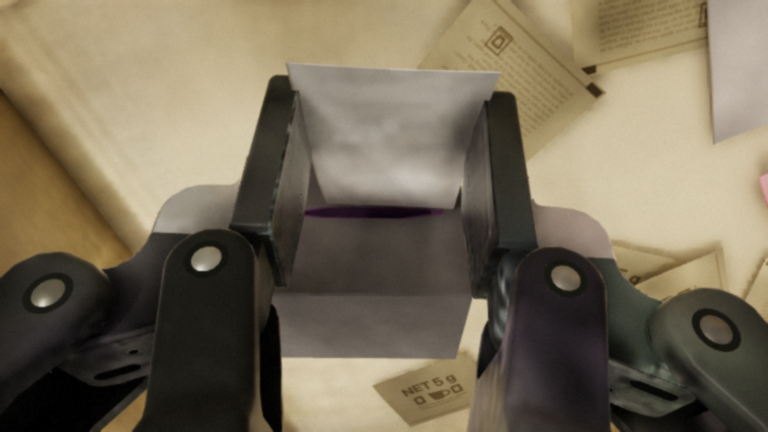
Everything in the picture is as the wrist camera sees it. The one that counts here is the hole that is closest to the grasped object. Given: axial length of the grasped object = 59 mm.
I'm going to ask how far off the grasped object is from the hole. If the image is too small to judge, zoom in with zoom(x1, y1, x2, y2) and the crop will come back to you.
zoom(260, 0, 580, 320)
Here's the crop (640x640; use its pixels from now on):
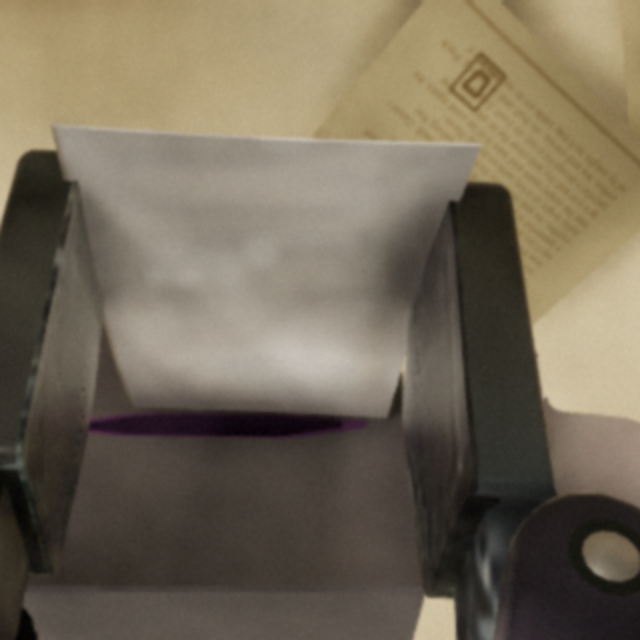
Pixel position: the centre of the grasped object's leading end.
[259, 412]
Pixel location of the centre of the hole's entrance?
[210, 425]
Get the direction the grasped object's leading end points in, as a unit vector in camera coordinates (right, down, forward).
[0.01, 0.39, 0.92]
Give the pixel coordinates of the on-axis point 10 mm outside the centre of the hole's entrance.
[205, 381]
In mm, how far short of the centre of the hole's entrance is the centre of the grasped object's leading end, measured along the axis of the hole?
1.0 mm
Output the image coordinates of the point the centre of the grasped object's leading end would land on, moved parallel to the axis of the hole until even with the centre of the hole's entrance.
[259, 416]
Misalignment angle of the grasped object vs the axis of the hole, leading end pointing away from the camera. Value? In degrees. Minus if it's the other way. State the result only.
14
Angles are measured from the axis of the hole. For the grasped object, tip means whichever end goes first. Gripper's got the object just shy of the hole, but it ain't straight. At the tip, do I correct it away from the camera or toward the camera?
Toward
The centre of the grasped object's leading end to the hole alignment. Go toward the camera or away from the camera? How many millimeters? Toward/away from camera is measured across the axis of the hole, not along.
1.0 mm toward
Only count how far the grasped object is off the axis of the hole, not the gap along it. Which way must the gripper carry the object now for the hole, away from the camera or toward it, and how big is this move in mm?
Toward the camera, 1.0 mm.
